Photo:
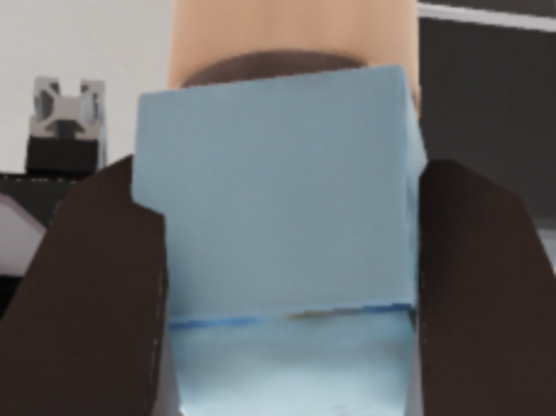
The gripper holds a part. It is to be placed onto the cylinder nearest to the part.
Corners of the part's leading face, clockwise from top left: [135, 89], [403, 59], [439, 204], [207, 226]
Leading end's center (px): [296, 150]
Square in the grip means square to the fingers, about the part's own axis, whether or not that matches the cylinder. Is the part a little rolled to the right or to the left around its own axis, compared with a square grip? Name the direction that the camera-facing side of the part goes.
Left
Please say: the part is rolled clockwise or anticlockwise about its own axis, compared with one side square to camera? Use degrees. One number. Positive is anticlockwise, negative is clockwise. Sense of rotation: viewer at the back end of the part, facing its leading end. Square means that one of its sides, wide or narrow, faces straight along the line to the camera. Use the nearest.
12
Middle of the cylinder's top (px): [292, 121]
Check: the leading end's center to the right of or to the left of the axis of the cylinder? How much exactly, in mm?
Right, 0.5 mm
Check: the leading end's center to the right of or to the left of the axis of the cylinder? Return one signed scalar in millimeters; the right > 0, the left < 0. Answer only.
0.5
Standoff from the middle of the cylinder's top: 3.4 mm
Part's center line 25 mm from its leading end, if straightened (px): [292, 352]
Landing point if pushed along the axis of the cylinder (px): [296, 125]
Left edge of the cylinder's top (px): [163, 118]
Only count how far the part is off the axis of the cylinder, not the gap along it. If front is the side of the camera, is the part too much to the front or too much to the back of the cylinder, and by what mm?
Too much to the back, 0.8 mm.
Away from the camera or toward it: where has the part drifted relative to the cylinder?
Away from it
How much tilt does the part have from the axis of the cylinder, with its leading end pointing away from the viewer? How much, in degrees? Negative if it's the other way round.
2
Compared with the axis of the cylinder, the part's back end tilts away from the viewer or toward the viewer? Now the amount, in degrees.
Toward, 2°
